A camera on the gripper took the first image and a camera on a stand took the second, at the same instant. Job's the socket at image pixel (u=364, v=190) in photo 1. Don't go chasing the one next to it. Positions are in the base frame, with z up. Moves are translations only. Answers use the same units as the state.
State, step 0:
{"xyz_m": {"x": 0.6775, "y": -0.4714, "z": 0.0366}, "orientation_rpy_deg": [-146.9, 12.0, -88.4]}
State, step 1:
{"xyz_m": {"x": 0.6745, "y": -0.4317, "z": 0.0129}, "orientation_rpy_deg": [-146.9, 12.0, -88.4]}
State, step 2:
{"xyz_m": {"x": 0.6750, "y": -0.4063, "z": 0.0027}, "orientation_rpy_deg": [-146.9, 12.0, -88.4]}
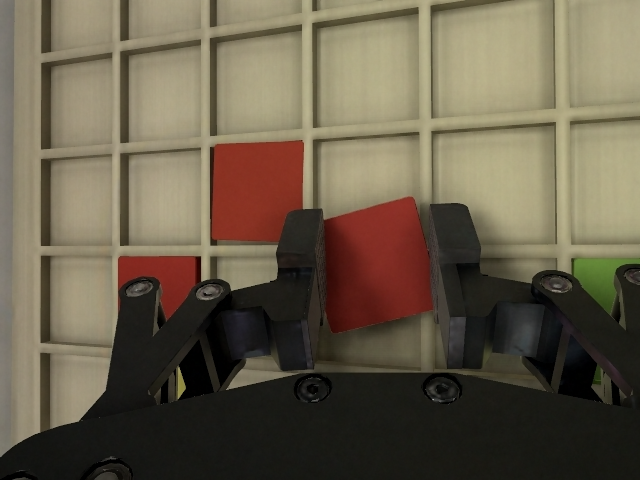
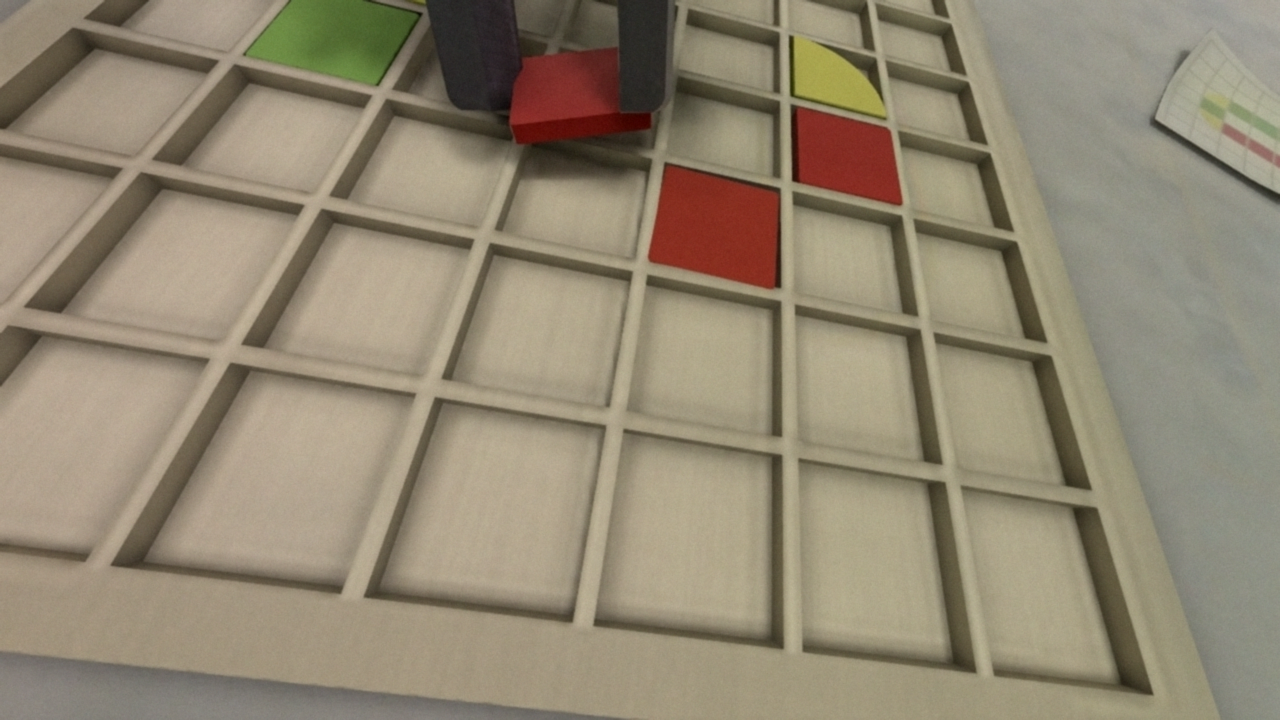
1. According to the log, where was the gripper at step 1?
{"x": 0.6745, "y": -0.4317, "z": 0.0129}
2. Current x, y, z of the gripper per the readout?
{"x": 0.6750, "y": -0.4063, "z": 0.0027}
